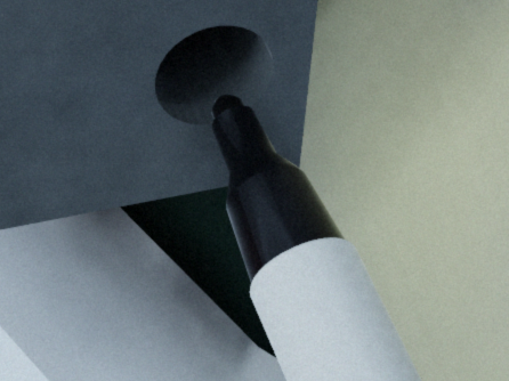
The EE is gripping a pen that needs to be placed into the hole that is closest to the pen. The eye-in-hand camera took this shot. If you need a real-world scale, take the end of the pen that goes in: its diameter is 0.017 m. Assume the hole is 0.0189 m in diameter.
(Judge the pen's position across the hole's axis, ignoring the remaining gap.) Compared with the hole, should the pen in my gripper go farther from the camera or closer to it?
It should go closer to the camera.
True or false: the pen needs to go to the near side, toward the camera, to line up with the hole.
True
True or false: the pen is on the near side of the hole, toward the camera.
False
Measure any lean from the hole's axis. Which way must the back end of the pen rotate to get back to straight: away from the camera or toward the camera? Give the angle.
Toward the camera, 11°
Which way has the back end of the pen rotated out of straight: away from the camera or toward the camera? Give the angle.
Away from the camera, 11°
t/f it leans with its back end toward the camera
false
